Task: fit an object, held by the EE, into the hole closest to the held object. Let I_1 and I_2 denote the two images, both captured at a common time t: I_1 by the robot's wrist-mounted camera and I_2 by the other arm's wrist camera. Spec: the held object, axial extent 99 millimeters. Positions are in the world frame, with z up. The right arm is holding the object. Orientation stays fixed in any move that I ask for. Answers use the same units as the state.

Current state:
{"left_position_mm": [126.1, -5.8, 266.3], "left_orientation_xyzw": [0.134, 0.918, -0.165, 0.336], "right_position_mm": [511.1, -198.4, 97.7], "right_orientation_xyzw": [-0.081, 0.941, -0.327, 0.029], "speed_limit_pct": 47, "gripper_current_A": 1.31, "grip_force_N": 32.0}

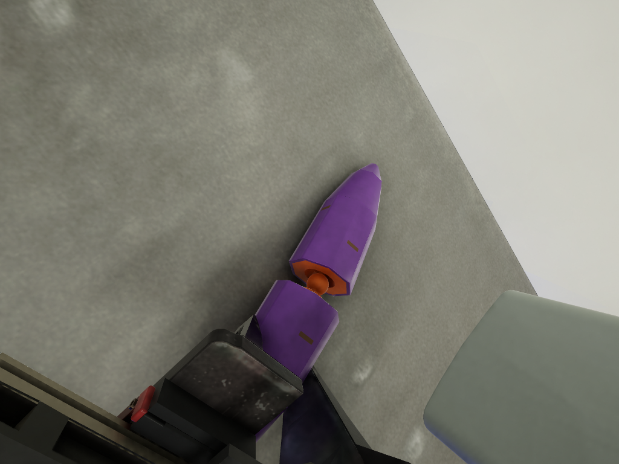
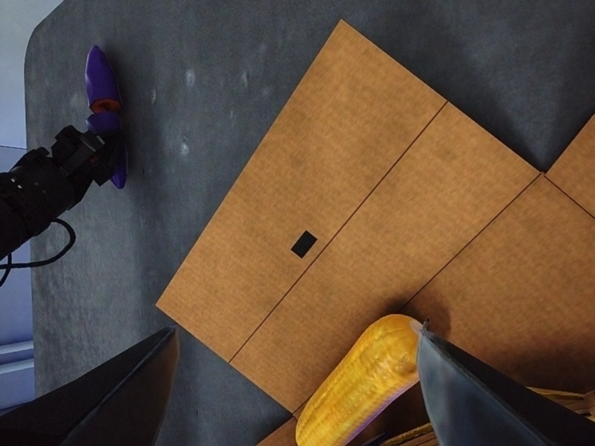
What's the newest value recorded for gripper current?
1.31 A

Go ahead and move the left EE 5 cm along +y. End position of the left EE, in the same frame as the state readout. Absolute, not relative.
[126.1, 44.2, 266.3]
